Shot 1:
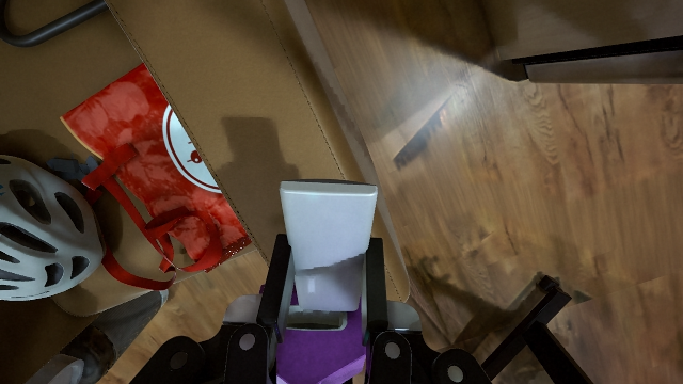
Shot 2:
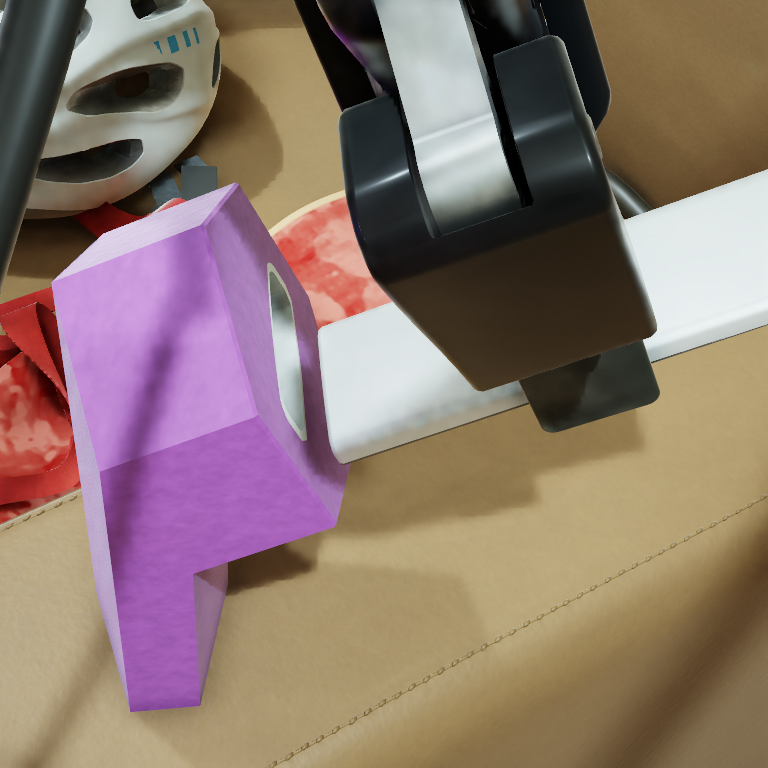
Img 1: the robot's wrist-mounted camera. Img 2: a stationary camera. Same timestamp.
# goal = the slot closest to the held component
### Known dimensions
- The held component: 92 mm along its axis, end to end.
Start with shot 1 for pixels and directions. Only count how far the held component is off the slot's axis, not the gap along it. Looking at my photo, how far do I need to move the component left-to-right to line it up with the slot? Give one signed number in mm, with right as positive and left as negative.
-11 mm
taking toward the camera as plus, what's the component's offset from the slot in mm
-3 mm
